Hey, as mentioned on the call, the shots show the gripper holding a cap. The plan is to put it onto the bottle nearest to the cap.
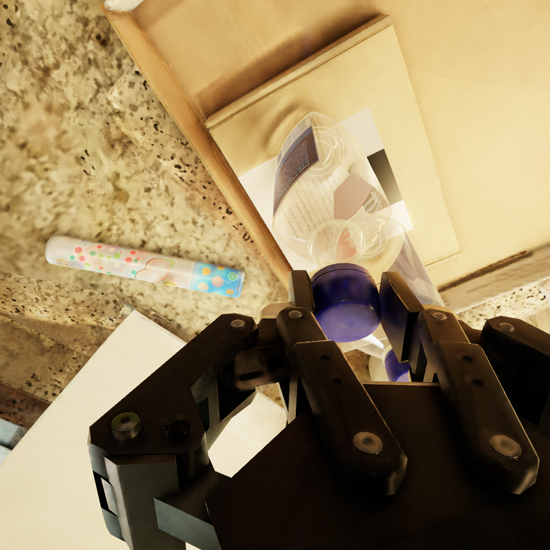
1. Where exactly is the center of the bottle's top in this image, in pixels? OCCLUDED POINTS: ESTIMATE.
[340, 264]
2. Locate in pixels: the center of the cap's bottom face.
[340, 285]
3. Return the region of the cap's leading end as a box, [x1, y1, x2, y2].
[307, 261, 373, 307]
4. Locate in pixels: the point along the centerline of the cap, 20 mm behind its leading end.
[346, 320]
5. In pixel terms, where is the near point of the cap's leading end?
[335, 262]
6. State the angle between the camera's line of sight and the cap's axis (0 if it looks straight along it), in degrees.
47.1 degrees
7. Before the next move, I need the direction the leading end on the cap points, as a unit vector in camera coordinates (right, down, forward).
[0.00, -0.70, 0.71]
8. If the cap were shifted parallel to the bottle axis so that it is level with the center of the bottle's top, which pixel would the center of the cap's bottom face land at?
[334, 253]
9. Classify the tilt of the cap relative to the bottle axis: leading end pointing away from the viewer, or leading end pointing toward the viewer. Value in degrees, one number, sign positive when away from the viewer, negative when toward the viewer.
-9.4
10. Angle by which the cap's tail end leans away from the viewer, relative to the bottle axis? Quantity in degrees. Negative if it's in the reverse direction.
9.4
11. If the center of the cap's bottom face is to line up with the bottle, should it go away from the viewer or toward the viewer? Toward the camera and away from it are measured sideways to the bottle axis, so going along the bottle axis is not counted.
away
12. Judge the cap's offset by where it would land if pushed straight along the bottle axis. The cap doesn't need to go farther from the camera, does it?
Yes, it does.
